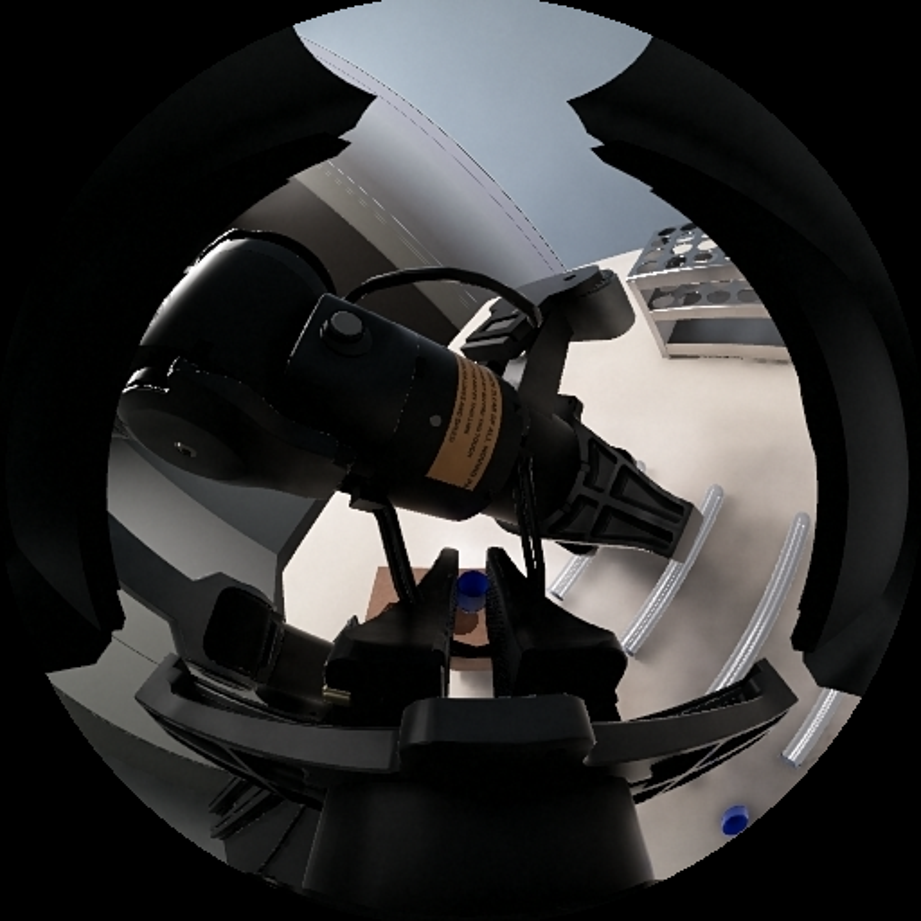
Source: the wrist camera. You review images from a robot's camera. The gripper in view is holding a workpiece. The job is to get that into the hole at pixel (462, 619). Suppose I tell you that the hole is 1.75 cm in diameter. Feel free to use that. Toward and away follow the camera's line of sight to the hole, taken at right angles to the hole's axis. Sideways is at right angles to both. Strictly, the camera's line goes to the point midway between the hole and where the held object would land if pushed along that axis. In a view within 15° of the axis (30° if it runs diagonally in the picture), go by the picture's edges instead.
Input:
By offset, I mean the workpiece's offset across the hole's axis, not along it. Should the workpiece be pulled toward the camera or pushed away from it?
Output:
pushed

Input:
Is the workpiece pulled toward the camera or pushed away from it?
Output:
pulled

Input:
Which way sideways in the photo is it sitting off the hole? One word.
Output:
right

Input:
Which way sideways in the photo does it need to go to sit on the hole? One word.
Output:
left

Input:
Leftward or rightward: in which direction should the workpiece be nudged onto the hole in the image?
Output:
Leftward

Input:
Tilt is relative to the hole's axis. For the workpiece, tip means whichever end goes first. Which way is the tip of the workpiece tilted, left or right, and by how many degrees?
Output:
Left, 15 degrees

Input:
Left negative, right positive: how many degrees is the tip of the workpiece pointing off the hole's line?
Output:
-15°
